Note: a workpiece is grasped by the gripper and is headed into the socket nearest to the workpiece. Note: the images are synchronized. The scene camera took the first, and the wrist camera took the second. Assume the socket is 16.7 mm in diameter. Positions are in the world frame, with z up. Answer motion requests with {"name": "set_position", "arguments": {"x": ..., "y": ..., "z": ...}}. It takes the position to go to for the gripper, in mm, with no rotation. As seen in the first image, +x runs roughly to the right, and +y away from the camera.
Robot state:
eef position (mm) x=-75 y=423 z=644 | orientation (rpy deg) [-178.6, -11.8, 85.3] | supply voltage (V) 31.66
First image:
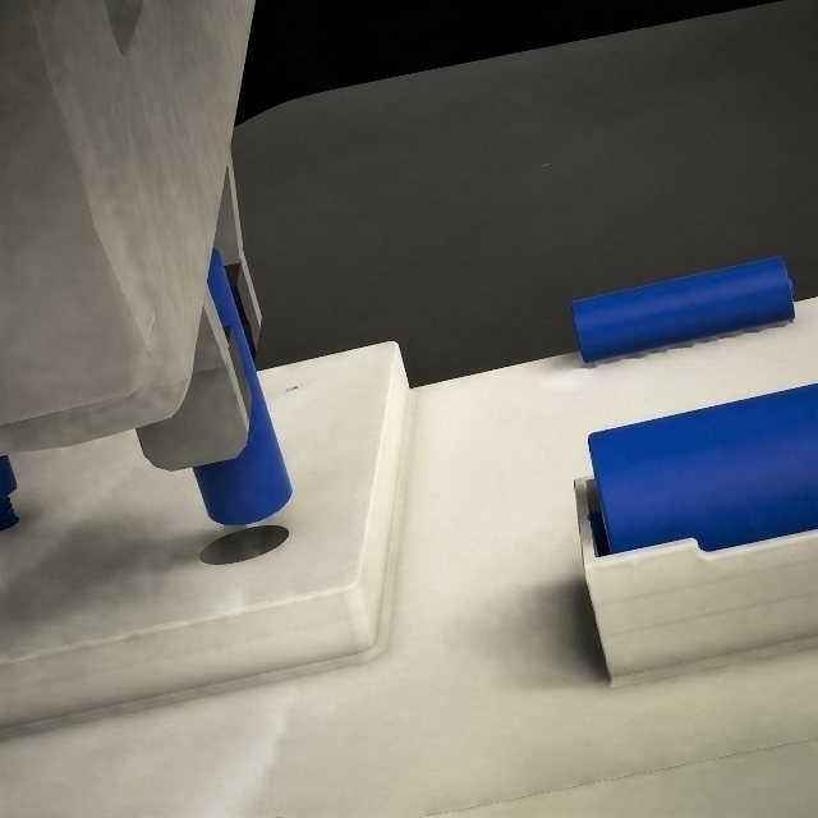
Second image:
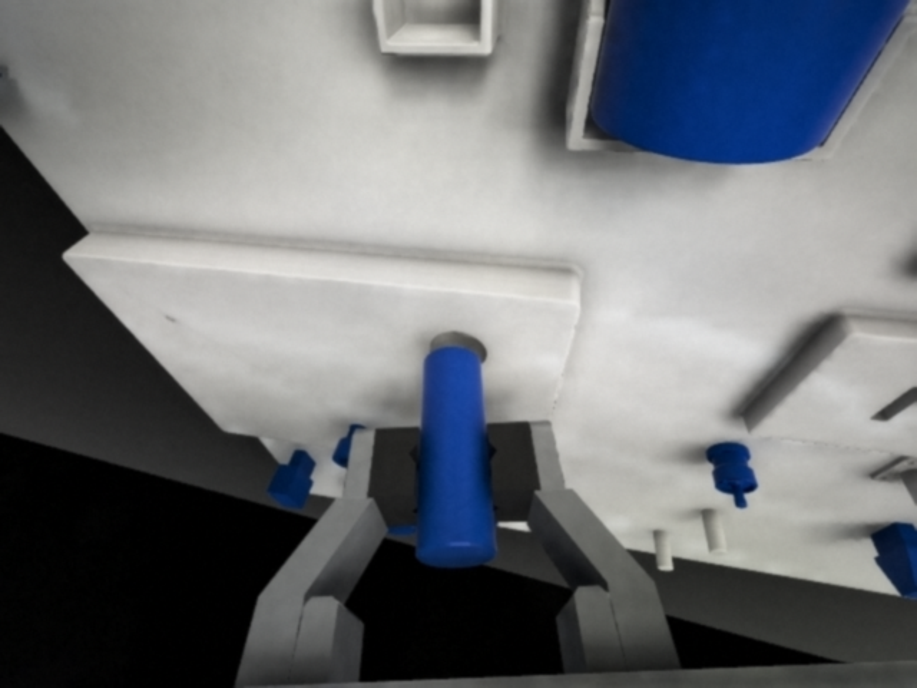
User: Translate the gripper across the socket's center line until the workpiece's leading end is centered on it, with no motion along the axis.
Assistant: {"name": "set_position", "arguments": {"x": -78, "y": 423, "z": 644}}
